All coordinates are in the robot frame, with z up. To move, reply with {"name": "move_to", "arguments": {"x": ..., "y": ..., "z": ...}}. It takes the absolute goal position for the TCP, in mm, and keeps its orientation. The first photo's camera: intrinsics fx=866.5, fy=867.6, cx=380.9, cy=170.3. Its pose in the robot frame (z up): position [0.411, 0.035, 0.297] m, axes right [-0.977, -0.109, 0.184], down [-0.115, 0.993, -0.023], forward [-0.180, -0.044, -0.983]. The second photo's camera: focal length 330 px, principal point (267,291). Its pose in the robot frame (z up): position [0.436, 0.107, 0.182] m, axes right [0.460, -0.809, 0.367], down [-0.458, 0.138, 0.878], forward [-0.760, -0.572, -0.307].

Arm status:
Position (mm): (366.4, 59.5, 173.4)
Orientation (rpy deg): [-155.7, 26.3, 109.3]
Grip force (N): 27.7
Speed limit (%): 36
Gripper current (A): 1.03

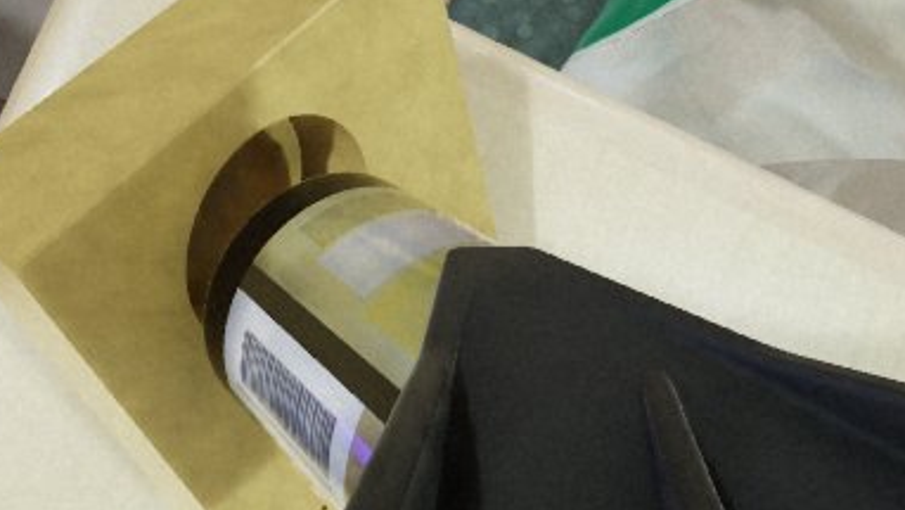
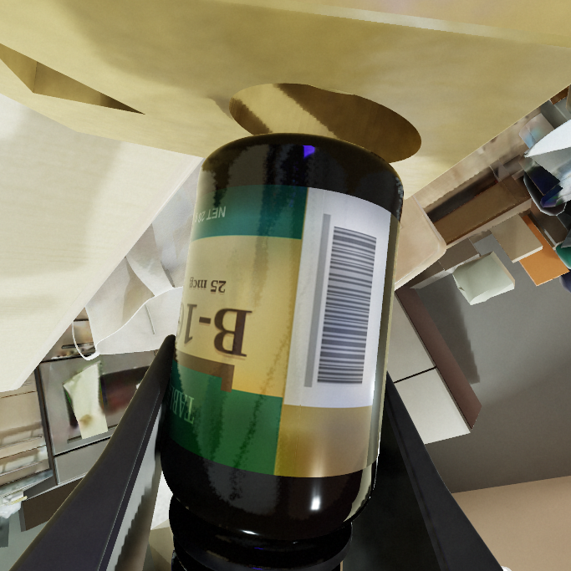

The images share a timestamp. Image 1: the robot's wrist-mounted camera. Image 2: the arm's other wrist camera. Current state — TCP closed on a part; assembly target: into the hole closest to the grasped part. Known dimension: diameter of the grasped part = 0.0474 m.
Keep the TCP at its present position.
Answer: {"name": "move_to", "arguments": {"x": 366.4, "y": 59.5, "z": 173.4}}

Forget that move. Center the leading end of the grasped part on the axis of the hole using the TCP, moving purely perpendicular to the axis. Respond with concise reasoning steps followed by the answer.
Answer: Now at (366.4, 59.5, 173.4)
Move by (-3.4, -5.9, -1.2)
x: 366.4 - 3.4 = 363.0
y: 59.5 - 5.9 = 53.6
z: 173.4 - 1.2 = 172.2
Answer: {"name": "move_to", "arguments": {"x": 363.0, "y": 53.6, "z": 172.2}}

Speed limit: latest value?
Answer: 36%
